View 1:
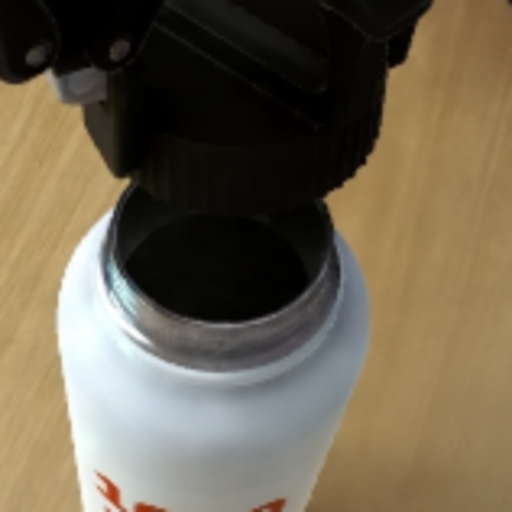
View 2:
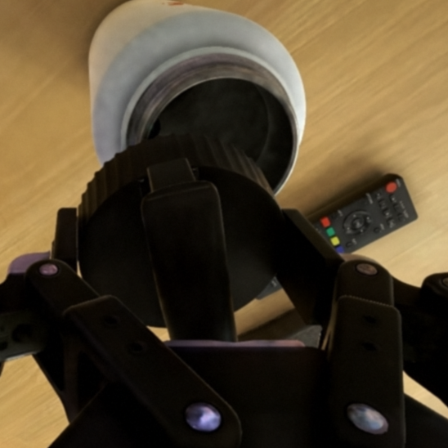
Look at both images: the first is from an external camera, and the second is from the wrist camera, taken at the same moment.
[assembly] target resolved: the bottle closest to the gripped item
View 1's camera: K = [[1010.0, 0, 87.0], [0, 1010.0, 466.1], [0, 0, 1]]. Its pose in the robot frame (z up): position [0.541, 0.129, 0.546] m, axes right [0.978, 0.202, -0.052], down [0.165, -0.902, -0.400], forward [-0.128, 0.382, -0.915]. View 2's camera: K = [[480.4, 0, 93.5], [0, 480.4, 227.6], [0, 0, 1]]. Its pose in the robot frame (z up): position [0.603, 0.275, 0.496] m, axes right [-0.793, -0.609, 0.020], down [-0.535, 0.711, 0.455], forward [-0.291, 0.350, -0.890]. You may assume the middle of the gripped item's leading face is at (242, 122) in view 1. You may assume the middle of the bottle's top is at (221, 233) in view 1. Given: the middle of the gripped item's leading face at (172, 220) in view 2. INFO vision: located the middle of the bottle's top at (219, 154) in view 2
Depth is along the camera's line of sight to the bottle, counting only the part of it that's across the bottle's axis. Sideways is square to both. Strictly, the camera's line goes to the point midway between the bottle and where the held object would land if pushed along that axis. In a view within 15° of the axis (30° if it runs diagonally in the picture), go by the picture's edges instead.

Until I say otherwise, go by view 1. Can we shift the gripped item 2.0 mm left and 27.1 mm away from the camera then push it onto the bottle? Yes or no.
No. That move goes the wrong way. Tilt the gripped item's back end 5 degrees right and 8 degrees towards the camera, pivoting on its leading end. Move the gripped item 2.0 mm left and 27.1 mm towards the camera. Then push it straight on.
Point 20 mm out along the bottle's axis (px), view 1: (227, 181)
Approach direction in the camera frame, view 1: [0.05, 0.40, 0.92]
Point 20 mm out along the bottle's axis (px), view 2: (234, 173)
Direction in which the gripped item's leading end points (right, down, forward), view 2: [-0.02, -0.59, 0.80]
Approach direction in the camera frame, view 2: [-0.02, -0.46, 0.89]
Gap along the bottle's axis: 10.4 mm
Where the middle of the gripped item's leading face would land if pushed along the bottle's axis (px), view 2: (167, 208)
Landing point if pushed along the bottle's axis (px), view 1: (239, 150)
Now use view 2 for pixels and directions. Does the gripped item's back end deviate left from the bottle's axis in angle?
Yes
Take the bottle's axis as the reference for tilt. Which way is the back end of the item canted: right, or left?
It's canted left.
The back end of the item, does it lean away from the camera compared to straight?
Yes
